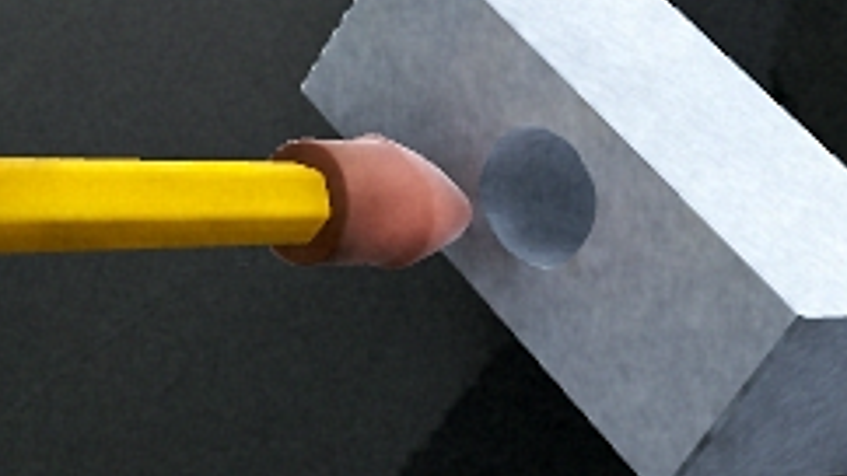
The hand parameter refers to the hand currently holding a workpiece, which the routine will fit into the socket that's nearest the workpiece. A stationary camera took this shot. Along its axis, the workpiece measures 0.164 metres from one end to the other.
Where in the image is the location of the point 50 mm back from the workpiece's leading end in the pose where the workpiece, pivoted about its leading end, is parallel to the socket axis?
[47, 180]
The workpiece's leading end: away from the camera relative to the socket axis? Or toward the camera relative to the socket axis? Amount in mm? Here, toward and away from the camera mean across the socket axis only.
away, 10.5 mm
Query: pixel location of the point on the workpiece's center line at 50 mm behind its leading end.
[74, 205]
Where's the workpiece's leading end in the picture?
[444, 201]
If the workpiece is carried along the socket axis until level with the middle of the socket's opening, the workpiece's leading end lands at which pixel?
[454, 202]
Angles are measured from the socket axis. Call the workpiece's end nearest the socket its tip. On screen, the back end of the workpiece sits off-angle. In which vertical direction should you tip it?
Up
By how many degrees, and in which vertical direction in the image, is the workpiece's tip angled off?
2° up
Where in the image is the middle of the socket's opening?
[536, 195]
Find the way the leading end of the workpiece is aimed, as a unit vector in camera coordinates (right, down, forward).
[0.59, -0.01, 0.81]
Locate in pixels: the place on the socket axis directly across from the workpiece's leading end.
[527, 195]
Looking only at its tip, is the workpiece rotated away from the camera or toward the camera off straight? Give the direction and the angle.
Away from the camera, 4°
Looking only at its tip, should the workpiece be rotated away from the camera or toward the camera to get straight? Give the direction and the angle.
Toward the camera, 4°
